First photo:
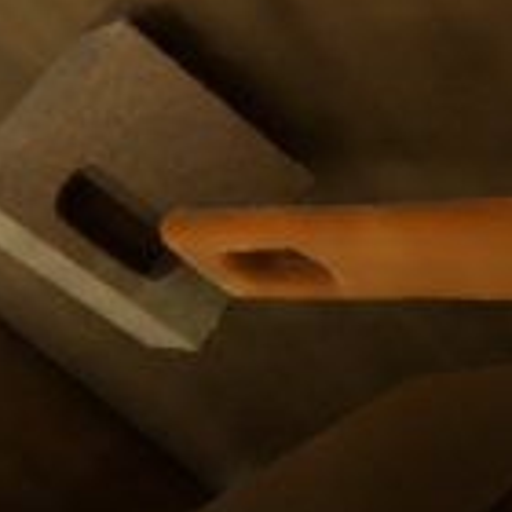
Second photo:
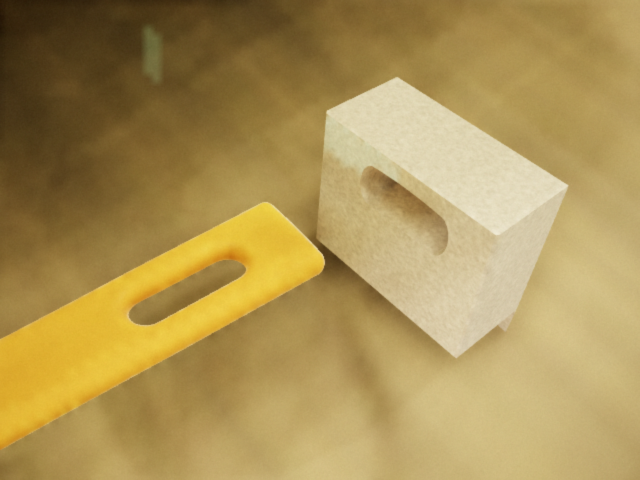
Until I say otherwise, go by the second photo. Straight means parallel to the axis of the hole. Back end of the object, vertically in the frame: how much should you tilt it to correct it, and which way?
2°, down

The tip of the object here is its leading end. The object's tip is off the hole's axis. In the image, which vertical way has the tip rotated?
Down

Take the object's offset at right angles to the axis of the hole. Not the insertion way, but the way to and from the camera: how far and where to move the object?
1.9 mm closer to the camera

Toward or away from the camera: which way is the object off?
Away from the camera

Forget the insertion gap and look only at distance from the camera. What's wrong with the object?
Too far from the camera.

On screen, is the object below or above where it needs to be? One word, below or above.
above

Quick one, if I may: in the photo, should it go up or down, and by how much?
Down, 7.7 mm

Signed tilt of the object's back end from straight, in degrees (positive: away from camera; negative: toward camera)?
+3°

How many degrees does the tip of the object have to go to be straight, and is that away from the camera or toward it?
3°, away from the camera

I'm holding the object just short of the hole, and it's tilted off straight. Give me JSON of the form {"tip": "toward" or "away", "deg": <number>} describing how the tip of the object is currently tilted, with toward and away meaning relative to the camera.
{"tip": "toward", "deg": 3}
